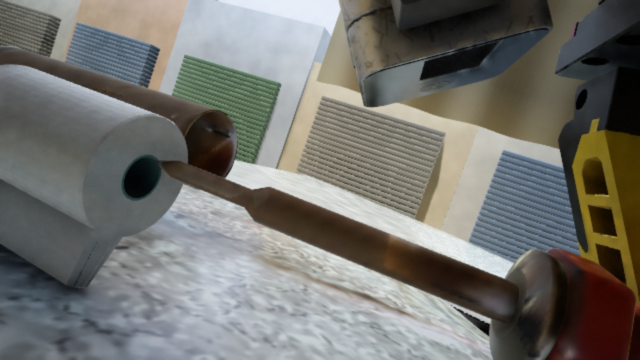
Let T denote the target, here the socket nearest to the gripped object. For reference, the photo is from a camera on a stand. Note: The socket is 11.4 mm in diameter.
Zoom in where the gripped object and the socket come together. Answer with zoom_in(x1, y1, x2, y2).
zoom_in(80, 30, 300, 250)
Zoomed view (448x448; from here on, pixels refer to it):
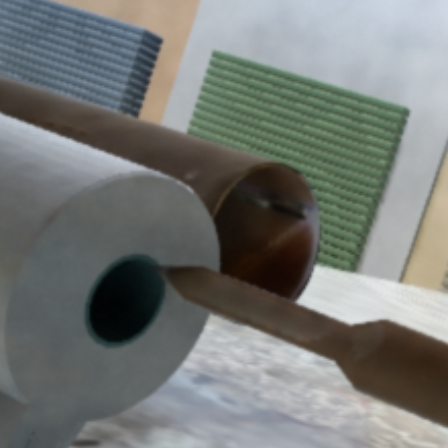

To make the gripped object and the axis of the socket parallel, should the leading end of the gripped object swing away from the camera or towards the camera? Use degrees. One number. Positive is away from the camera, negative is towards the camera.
10

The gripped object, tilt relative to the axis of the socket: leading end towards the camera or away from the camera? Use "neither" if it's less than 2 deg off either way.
Towards
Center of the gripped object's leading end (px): (148, 265)
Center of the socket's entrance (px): (127, 301)
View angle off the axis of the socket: 48 deg
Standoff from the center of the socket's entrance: 0.13 cm
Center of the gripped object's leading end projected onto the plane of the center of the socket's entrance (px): (141, 262)
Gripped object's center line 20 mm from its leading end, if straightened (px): (271, 317)
